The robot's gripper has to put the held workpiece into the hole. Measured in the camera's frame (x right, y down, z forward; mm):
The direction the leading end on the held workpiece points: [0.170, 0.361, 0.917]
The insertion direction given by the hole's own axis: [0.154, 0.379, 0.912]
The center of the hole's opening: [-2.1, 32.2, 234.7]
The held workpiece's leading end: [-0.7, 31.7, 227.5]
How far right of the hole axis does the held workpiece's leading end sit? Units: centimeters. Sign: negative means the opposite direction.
0.24
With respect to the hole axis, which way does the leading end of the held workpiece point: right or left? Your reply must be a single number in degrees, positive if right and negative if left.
0.9
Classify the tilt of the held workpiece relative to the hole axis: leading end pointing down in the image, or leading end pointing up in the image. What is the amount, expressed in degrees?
Up, 1.1 deg
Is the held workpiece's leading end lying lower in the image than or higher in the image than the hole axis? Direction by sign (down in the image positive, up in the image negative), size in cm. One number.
0.23
